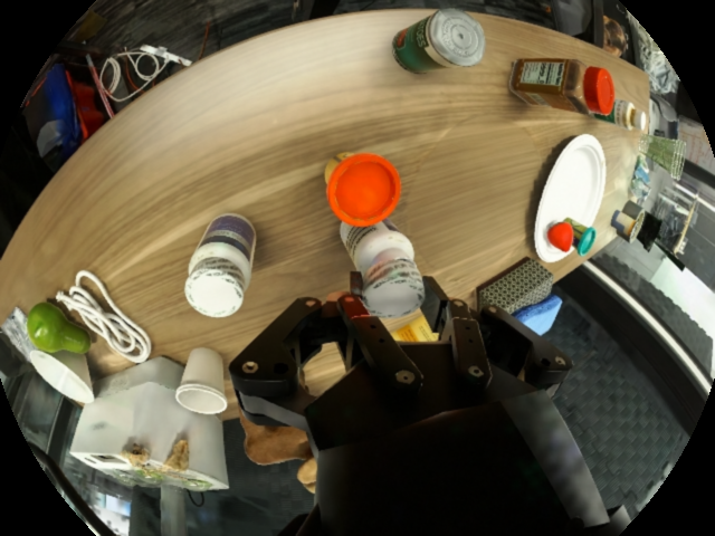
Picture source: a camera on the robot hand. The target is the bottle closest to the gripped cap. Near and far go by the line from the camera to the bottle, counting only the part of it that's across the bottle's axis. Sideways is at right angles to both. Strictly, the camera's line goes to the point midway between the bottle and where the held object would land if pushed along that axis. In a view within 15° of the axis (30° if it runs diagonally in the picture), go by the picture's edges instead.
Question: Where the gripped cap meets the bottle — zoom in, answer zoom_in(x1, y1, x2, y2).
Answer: zoom_in(320, 230, 440, 350)
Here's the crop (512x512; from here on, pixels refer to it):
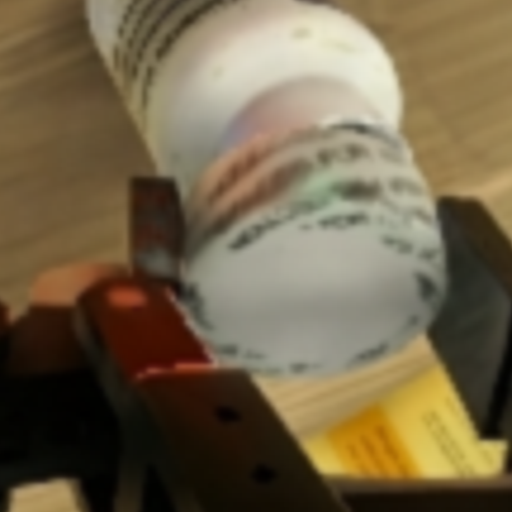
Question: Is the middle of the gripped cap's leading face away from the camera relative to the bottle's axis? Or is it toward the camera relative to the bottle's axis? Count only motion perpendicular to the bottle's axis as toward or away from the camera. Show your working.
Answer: Leading end at (305, 217), bottle at (329, 199)
Gap along the axis ≈ 7.0 mm
Pushed straight on, it lands at (289, 191)
Its miss has a component of 28.7 px toward the camera
Scale that way ≈ 4.62 px/mm
Offset = 28.7 / 4.62 = 6.2 mm
Answer: Toward
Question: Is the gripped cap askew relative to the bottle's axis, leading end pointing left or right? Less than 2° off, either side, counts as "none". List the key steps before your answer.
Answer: Leading end at (305, 217)
10 mm back along its center line: (312, 265)
If it were straight, that would be at (330, 256)
The difference has a component of 20.2 px left
At about 6.8 px/mm, that's 20.2 / 6.8 = 3.0 mm
Its back end leans asin(3.0 / 10) = 17° that way, so its leading end points right
Answer: Right
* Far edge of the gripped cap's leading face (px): (353, 289)
